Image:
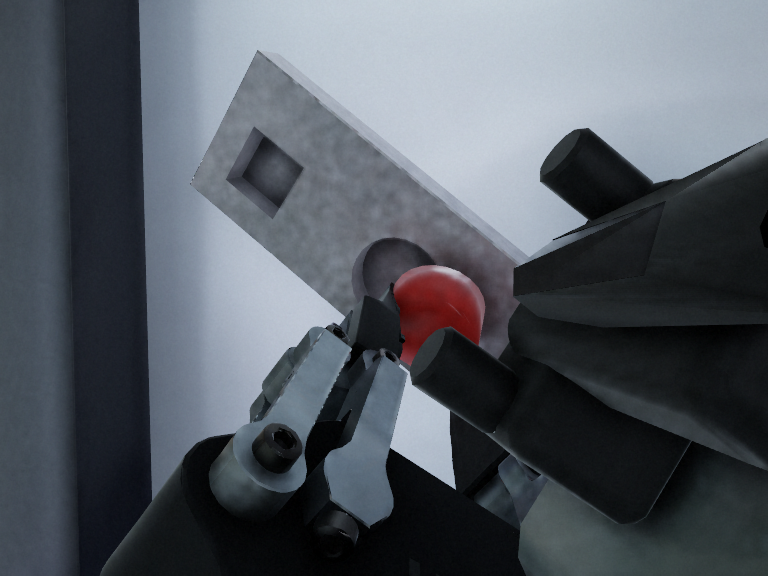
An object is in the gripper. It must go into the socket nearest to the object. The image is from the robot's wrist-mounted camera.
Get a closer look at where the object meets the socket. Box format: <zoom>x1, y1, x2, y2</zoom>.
<zoom>280, 150, 640, 510</zoom>
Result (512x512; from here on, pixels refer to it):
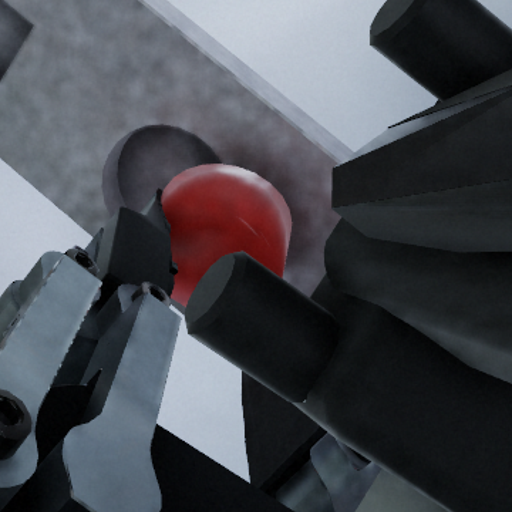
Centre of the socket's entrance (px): (164, 191)
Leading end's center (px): (224, 218)
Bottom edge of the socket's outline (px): (163, 254)
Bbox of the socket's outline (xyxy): [101, 124, 230, 254]
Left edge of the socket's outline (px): (101, 184)
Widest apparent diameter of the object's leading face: 135 px
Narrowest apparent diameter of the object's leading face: 102 px
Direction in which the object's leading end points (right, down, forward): [0.26, -0.60, 0.76]
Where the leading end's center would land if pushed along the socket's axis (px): (230, 211)

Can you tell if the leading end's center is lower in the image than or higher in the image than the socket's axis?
Lower

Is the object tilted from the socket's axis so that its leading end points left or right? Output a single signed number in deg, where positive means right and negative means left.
-4

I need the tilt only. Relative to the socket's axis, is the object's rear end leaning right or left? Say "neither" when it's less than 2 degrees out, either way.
Right

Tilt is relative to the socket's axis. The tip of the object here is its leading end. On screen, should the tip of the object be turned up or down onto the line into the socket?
down

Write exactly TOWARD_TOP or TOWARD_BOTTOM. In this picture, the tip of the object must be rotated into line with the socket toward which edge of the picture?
TOWARD_BOTTOM
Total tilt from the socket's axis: 21 degrees
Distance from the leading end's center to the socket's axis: 17.1 mm
